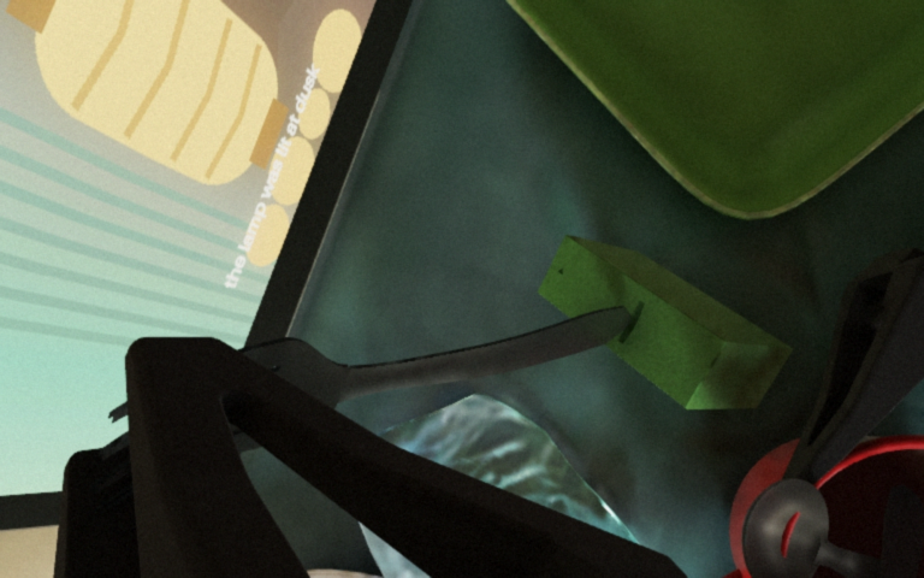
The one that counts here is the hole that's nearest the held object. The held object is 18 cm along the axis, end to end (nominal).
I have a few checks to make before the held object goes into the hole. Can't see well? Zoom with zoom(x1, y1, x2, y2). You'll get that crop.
zoom(500, 250, 680, 430)
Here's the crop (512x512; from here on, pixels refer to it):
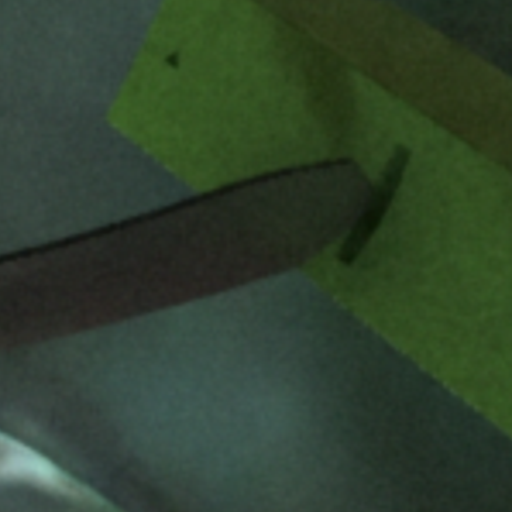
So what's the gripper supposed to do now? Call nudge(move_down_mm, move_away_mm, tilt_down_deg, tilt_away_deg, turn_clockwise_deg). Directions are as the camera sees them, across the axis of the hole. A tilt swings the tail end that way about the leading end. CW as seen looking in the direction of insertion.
nudge(-0.2, 0.3, -8, 10, 0)
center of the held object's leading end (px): (361, 206)
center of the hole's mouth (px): (375, 206)
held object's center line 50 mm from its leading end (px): (142, 253)
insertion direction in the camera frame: [0.73, 0.10, 0.68]
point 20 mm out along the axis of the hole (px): (273, 194)
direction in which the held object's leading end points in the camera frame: [0.61, -0.05, 0.79]
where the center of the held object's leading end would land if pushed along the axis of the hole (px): (377, 208)
